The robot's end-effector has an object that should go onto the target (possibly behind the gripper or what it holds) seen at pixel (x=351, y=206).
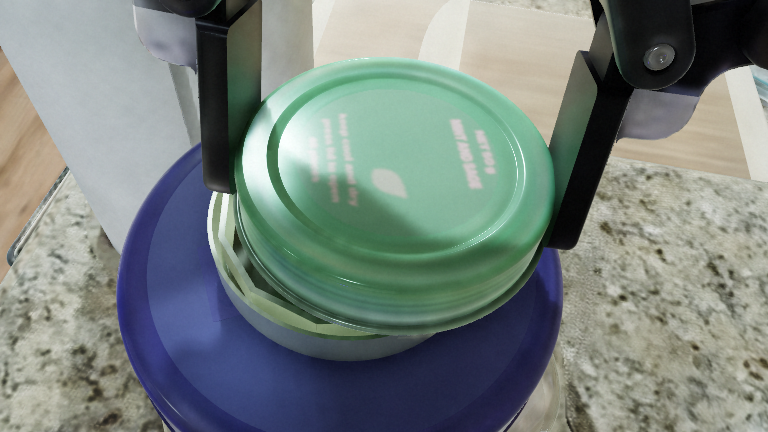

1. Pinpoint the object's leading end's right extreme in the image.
(544, 210)
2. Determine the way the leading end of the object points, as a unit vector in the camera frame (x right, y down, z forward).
[-0.08, 0.62, 0.78]
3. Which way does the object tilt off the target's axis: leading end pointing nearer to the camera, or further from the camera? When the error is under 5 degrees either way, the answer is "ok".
ok
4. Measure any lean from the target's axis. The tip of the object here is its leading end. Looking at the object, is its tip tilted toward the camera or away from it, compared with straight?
toward
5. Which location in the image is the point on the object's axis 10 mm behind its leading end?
(396, 166)
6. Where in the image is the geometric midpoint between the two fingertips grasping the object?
(388, 222)
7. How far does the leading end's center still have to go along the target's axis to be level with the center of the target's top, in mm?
4.9 mm
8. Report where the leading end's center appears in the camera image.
(392, 196)
